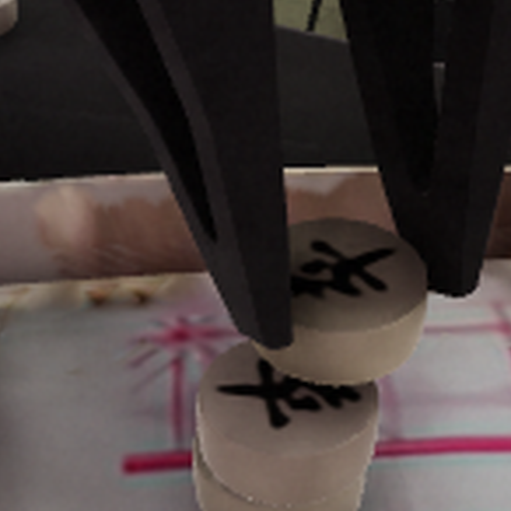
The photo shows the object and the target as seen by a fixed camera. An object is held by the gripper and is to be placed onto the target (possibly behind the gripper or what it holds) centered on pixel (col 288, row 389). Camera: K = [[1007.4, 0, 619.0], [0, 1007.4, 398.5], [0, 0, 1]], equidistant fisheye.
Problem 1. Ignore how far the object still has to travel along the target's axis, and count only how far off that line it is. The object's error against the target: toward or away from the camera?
Away
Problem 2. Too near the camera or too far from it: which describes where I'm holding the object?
Too far from it.
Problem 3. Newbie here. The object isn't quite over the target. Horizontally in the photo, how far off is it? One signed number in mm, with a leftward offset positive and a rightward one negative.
-6.2 mm
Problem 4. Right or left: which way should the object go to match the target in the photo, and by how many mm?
Left, 6.2 mm
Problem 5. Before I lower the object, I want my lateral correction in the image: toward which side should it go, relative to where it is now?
The left.
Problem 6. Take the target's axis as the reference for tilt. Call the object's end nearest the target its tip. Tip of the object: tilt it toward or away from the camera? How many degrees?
Toward, 4°
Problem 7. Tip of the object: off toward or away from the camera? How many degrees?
Away, 4°
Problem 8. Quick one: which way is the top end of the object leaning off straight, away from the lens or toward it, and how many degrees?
Toward the lens, 4°
